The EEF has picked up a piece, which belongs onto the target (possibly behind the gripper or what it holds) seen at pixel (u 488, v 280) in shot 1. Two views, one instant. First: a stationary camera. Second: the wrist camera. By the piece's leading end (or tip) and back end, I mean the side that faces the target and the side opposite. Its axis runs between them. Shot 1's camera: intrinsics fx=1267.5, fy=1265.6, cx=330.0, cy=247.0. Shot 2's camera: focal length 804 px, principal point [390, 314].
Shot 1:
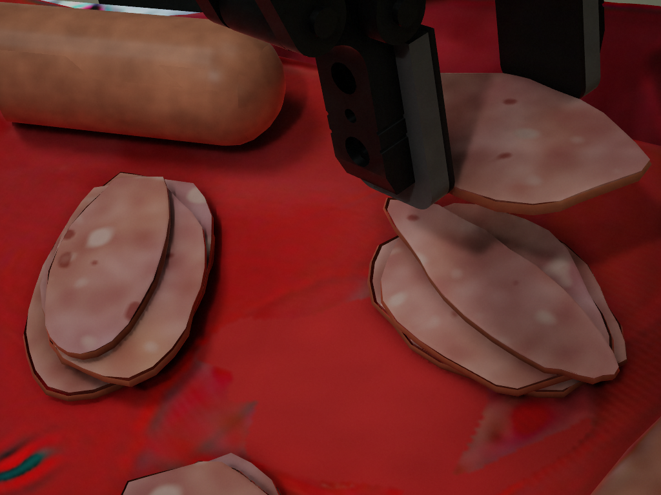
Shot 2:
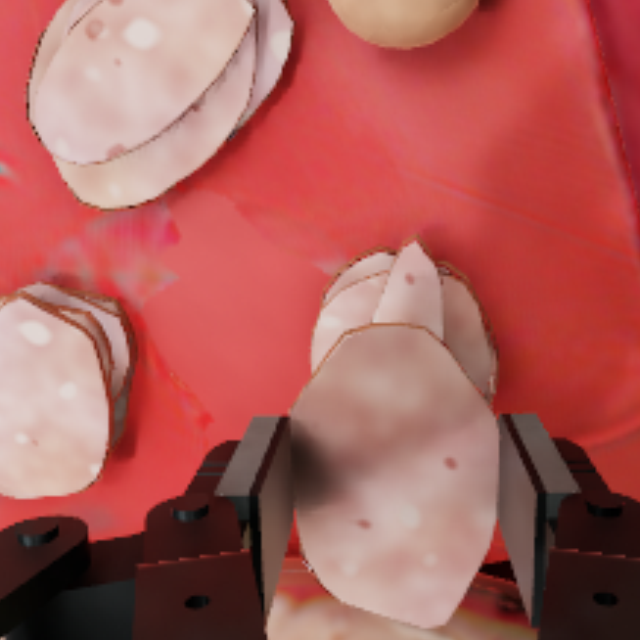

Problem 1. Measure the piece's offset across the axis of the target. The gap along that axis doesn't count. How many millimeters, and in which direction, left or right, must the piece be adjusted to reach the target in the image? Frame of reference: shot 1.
2.3 mm, left

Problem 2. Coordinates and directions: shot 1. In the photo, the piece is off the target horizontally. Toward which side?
The right side

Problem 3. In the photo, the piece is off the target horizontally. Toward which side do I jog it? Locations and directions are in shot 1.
The left side

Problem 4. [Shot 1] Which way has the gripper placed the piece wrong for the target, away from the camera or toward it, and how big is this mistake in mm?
Away from the camera, 3.4 mm.

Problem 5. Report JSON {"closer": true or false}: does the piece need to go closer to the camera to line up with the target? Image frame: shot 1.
{"closer": true}

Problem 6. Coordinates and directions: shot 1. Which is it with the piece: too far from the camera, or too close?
Too far from the camera, 3.4 mm.

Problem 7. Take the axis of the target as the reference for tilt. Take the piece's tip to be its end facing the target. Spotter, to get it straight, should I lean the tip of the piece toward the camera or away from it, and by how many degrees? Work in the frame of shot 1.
Away from the camera, 10°
